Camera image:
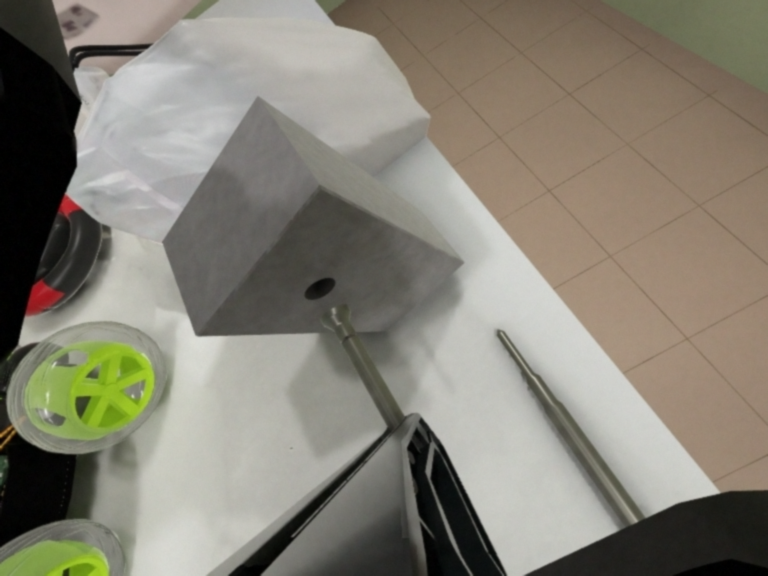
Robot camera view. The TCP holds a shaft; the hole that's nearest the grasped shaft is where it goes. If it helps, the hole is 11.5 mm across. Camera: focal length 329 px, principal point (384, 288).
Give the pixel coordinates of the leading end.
(333, 311)
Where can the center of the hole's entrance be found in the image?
(320, 289)
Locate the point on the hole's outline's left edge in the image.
(305, 297)
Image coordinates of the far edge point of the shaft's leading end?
(335, 315)
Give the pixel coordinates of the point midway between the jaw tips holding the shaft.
(407, 441)
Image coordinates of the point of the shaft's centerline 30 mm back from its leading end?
(380, 393)
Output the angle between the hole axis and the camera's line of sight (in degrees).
61 degrees
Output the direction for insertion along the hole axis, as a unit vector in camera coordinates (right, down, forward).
[-0.52, -0.76, 0.40]
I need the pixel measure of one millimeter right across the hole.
3.0
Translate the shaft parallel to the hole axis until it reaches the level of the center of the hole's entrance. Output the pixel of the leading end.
(320, 289)
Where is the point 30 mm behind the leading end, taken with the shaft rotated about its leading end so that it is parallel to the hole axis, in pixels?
(380, 391)
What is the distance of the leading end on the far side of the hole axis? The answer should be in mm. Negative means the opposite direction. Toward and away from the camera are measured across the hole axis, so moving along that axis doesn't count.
0
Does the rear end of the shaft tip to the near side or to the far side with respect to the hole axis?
Far side
